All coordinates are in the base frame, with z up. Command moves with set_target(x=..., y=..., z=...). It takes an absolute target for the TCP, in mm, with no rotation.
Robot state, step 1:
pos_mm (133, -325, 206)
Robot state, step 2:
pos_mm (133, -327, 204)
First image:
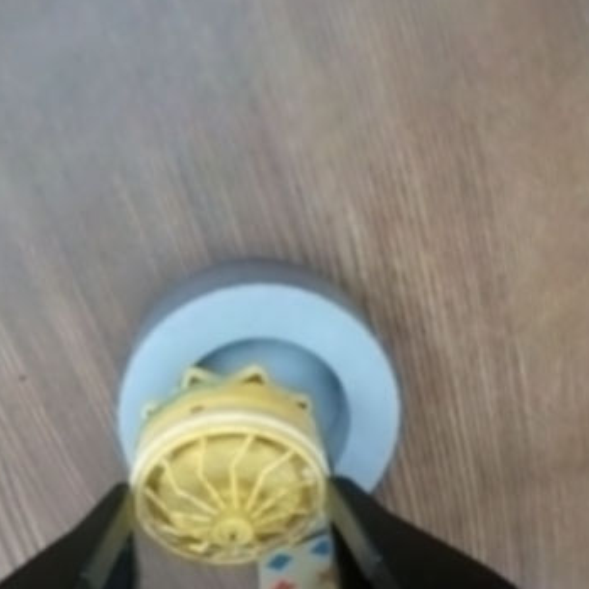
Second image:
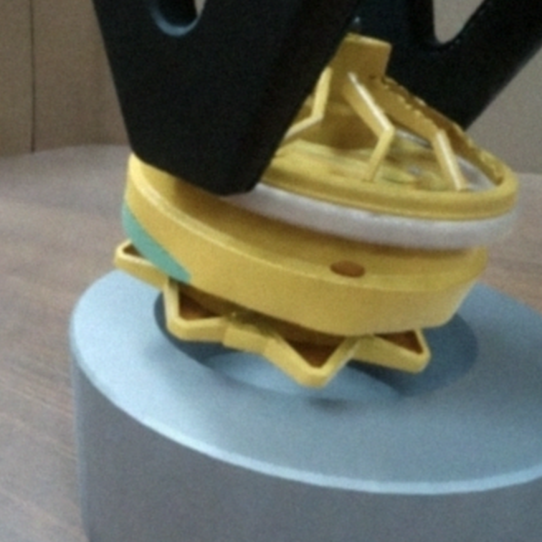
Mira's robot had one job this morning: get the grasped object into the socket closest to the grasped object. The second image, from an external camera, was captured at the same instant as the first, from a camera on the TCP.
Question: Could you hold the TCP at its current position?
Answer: set_target(x=133, y=-327, z=204)
